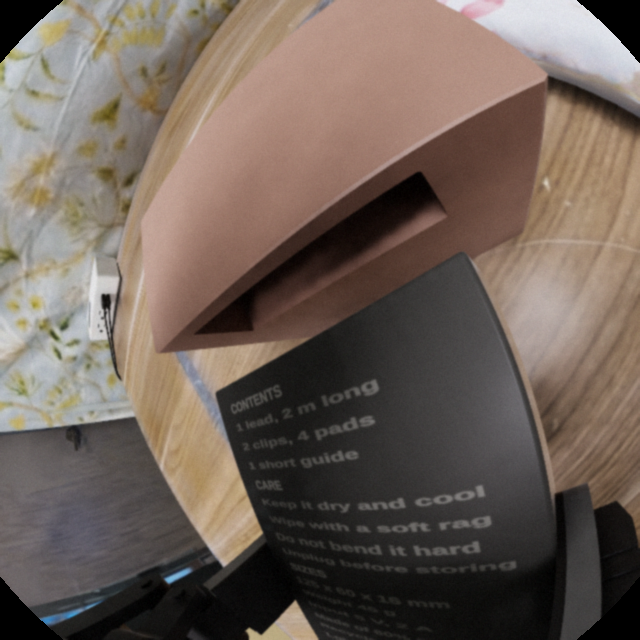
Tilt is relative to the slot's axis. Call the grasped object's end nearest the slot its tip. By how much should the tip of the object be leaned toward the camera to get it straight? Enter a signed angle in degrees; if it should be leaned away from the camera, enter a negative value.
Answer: 4°
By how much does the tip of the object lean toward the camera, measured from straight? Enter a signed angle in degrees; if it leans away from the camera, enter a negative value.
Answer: -4°
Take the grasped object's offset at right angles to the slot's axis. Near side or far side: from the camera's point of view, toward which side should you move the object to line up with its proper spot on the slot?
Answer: Far side
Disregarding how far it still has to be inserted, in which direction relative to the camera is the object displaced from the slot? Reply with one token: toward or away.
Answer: toward
